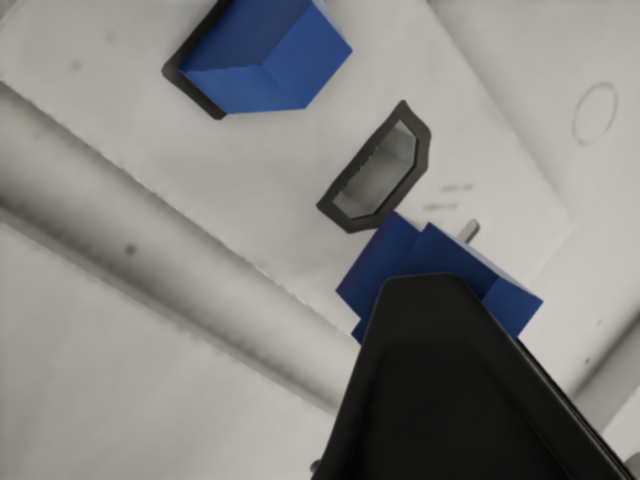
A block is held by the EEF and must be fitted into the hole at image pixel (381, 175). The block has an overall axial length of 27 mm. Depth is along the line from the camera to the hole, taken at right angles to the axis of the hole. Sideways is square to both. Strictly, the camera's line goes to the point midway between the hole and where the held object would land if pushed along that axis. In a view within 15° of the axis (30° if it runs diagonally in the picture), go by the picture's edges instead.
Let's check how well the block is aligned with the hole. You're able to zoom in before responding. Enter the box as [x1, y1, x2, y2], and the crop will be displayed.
[170, 40, 520, 390]
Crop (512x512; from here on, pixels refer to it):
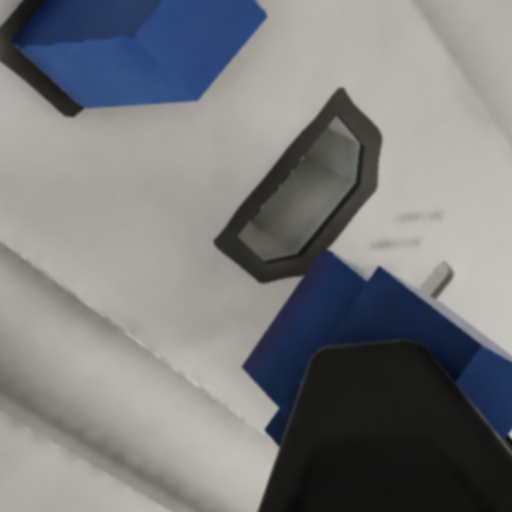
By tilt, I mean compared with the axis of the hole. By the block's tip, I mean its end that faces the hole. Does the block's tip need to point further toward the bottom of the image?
Yes
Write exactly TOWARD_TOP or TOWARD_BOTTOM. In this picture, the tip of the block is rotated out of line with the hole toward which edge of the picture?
TOWARD_TOP
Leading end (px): (304, 318)
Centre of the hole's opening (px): (309, 198)
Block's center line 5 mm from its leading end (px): (328, 340)
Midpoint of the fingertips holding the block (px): (403, 376)
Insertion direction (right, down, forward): [-0.52, -0.40, 0.76]
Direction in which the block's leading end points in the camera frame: [-0.46, -0.46, 0.75]
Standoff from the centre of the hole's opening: 8.7 mm
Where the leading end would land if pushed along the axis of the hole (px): (262, 288)
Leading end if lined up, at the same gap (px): (354, 224)
